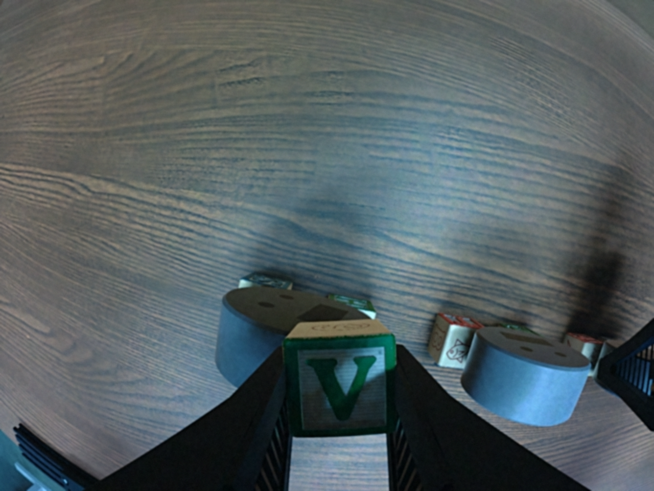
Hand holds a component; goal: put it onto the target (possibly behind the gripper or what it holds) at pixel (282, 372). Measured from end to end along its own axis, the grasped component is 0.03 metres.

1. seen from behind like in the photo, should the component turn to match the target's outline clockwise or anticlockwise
clockwise

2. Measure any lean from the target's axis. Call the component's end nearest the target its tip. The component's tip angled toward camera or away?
away

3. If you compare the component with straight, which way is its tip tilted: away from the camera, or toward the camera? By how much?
Away from the camera, 9 degrees

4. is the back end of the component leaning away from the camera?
no

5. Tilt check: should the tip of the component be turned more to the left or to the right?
left

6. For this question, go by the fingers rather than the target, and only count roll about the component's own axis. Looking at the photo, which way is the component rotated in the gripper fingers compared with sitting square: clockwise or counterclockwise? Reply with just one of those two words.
counterclockwise

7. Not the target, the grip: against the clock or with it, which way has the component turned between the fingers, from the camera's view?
against

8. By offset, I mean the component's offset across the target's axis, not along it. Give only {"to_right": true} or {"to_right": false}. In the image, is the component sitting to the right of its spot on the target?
{"to_right": true}

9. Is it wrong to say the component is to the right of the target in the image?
No

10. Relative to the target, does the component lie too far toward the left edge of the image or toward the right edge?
It lies too far toward the right edge.

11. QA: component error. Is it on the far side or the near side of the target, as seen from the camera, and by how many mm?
Near side, 10.9 mm

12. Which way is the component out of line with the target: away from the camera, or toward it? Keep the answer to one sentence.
It is out of line toward the camera.
